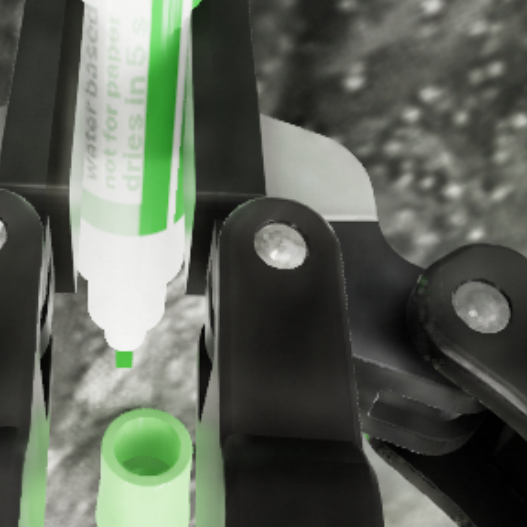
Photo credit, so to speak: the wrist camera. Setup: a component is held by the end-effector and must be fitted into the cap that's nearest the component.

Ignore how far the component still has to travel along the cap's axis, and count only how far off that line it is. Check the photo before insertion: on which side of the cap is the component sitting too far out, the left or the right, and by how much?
The left, 4.9 mm

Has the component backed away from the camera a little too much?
No
